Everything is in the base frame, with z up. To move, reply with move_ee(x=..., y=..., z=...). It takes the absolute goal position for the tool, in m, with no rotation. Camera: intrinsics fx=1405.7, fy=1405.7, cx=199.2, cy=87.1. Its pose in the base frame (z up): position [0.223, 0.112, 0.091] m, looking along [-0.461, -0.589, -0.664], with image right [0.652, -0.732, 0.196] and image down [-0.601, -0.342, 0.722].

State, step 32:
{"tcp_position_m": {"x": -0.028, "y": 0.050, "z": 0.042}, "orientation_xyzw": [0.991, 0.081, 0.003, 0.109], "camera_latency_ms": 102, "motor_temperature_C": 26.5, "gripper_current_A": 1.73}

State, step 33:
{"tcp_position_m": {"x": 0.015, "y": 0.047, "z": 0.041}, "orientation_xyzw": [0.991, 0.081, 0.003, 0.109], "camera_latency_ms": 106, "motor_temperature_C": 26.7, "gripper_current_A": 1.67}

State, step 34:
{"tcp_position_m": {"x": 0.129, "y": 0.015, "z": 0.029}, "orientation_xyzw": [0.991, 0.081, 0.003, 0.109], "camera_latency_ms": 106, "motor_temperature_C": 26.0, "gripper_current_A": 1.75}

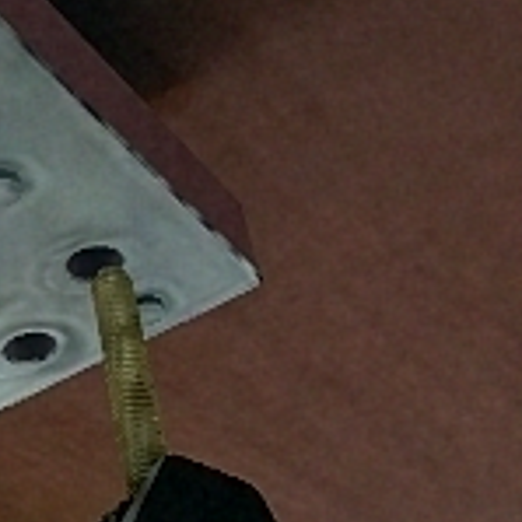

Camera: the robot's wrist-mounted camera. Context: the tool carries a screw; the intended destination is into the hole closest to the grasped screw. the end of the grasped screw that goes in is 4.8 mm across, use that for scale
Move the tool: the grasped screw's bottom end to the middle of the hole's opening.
move_ee(x=0.126, y=0.014, z=0.025)
